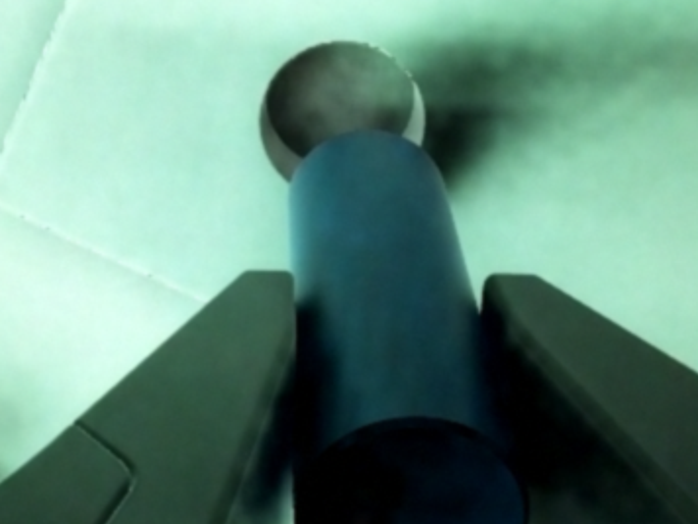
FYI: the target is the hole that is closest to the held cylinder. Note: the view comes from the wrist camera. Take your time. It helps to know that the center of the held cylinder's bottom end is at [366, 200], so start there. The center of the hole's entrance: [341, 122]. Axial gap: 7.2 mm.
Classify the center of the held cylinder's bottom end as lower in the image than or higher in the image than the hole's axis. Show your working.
Leading end at [366, 200], hole at [341, 122]
Gap along the axis ≈ 7.2 mm
Pushed straight in, it lands at [363, 182]
Its miss has a component of 59.6 px toward the bottom of the picture
Scale that way ≈ 9.37 px/mm
Offset = 59.6 / 9.37 = 6.4 mm
Answer: Lower
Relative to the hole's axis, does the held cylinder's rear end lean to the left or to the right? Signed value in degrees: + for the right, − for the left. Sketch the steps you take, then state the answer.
Leading end at [366, 200]
30 mm back along its center line: [389, 364]
If it were straight, that would be at [379, 305]
The difference has a component of 11.9 px to the right
At about 12.79 px/mm, that's 11.9 / 12.79 = 0.9 mm
Its rear end leans asin(0.9 / 30) = 2° that way, so its leading end points to the left
Answer: 2
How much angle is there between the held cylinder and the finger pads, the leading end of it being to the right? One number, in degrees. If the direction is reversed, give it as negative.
0
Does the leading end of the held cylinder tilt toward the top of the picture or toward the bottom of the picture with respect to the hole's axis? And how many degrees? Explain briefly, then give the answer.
Leading end at [366, 200]
30 mm back along its center line: [389, 364]
If it were straight, that would be at [379, 305]
The difference has a component of 61.2 px toward the bottom of the picture
At about 11.98 px/mm, that's 61.2 / 11.98 = 5.1 mm
Its rear end leans asin(5.1 / 30) = 10° that way, so its leading end points toward the top of the picture
Answer: Up, 10 deg
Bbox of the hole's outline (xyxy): [261, 41, 423, 200]
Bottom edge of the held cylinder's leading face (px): [363, 270]
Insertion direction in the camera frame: [0.04, -0.25, 0.97]
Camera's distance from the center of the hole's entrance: 14.1 cm
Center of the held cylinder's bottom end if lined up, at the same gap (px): [343, 138]
